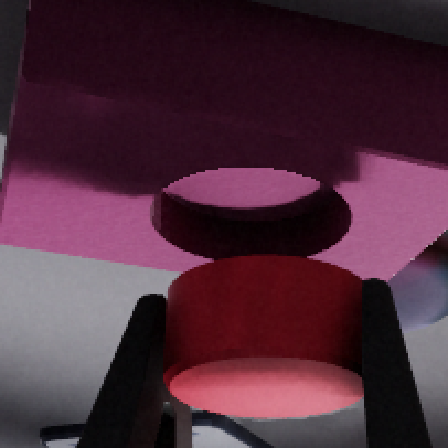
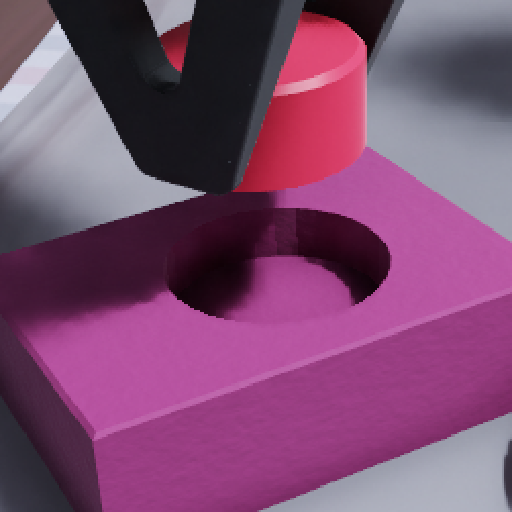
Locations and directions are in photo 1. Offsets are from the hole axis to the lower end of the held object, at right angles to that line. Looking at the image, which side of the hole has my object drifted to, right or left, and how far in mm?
Right, 3.0 mm

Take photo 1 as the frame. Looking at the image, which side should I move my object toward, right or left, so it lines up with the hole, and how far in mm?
Left, 3.0 mm

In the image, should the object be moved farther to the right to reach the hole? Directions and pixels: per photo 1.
No

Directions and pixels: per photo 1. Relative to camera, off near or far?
Near

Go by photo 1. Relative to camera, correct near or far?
Far

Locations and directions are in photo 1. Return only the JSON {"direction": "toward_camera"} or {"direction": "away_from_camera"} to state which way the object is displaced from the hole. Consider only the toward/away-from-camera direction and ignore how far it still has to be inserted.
{"direction": "toward_camera"}
